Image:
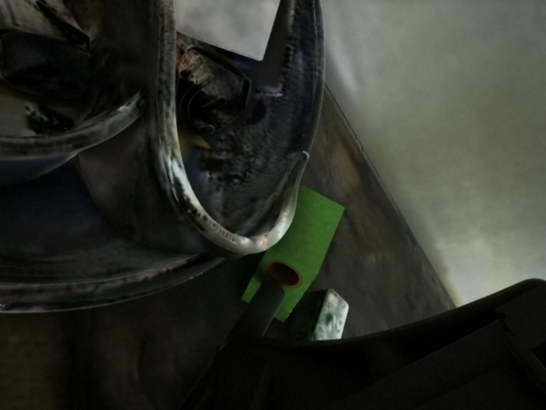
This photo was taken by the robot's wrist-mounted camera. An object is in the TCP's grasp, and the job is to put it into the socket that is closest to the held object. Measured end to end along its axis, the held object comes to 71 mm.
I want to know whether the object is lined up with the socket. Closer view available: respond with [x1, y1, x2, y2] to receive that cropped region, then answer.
[220, 240, 330, 350]
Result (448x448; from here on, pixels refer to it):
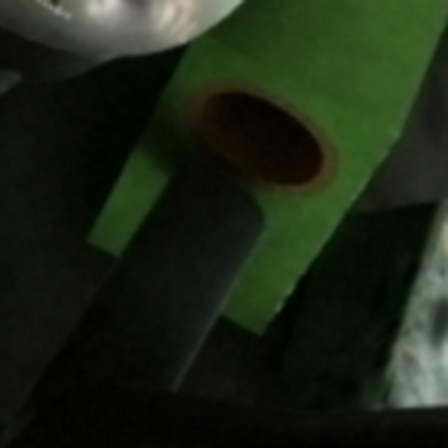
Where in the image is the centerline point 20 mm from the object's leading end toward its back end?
(134, 341)
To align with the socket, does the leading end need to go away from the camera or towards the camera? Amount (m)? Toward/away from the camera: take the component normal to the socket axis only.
towards, 0.0093 m
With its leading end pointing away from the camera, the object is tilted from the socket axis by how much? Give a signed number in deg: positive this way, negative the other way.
-4
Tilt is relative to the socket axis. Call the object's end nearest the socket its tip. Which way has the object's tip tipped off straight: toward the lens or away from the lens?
Toward the lens, by 4°.
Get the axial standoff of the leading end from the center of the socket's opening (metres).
0.0013 m
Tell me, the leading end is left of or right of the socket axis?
left
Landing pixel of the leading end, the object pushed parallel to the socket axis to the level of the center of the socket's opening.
(228, 186)
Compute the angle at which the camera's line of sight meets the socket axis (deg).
51 degrees
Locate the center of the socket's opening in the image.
(260, 139)
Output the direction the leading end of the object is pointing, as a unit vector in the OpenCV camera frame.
[0.45, -0.61, 0.66]
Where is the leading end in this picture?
(224, 194)
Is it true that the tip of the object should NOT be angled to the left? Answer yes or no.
no
